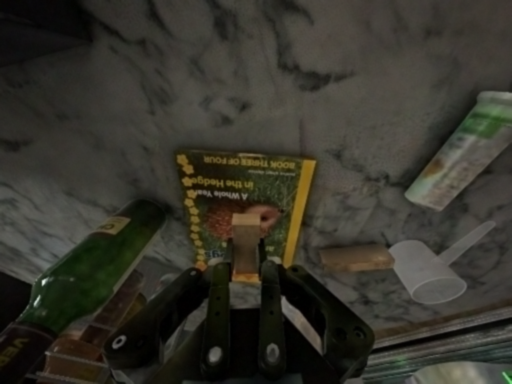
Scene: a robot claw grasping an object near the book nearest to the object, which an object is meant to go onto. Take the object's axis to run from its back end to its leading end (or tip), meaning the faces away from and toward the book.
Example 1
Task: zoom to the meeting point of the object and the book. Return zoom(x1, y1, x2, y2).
zoom(130, 20, 430, 320)
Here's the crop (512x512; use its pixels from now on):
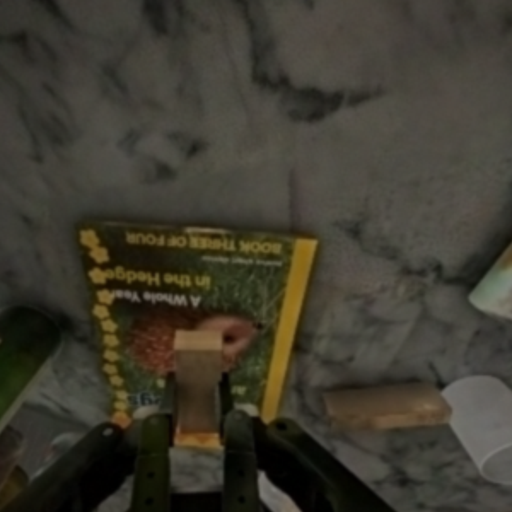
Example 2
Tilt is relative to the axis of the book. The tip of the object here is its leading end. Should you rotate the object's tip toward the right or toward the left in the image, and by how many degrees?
Toward the right, 6°
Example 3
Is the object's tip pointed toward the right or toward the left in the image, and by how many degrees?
Toward the left, 6°
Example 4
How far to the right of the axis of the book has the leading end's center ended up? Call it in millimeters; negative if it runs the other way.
+5
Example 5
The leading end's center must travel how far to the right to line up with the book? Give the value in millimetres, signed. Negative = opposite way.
-5
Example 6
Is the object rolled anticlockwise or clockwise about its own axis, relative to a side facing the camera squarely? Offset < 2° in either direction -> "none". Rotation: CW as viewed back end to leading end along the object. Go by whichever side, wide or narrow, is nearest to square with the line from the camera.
none
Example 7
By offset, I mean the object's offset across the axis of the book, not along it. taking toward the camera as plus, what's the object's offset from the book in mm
+12 mm
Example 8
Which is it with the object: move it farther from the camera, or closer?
Move it farther from the camera, 12 mm.
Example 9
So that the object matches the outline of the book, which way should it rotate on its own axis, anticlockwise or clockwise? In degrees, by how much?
Clockwise, 2°
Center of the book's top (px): (193, 364)
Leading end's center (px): (199, 376)
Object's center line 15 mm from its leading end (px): (199, 396)
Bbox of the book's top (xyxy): [74, 222, 320, 453]
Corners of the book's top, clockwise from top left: (74, 222), (320, 240), (266, 453), (117, 439)
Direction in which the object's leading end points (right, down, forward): [-0.04, -0.54, 0.84]
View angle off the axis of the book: 45°
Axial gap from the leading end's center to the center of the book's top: 20 mm
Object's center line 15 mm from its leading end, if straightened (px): (196, 395)
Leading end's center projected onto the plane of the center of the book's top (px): (202, 353)
